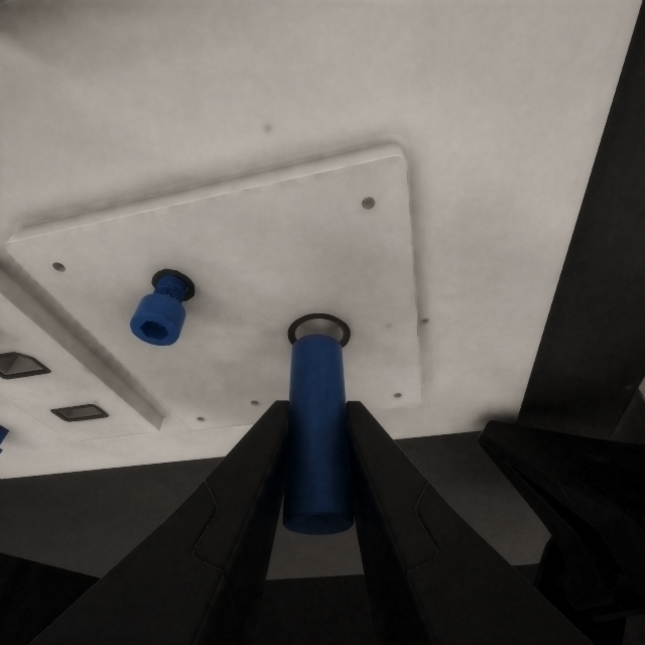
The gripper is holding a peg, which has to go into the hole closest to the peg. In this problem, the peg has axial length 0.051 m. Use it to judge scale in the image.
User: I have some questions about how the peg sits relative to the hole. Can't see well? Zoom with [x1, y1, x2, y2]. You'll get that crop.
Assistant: [140, 240, 450, 550]
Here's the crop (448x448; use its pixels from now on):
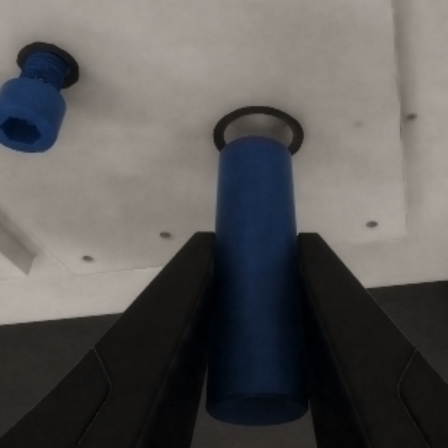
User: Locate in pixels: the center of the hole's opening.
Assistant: (258, 137)
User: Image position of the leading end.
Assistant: (255, 158)
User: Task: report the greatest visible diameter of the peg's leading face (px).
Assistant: 73 px
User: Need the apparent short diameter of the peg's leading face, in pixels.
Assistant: 47 px
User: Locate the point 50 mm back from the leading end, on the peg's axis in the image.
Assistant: (254, 407)
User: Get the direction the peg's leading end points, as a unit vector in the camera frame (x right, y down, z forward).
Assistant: [-0.01, -0.72, 0.69]
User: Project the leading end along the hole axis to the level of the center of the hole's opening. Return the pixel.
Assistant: (255, 122)
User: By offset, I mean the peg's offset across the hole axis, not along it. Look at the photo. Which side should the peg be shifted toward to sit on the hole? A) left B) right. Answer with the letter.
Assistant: B
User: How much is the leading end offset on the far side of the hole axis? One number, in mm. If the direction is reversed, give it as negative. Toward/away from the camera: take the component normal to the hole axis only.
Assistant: -5.4
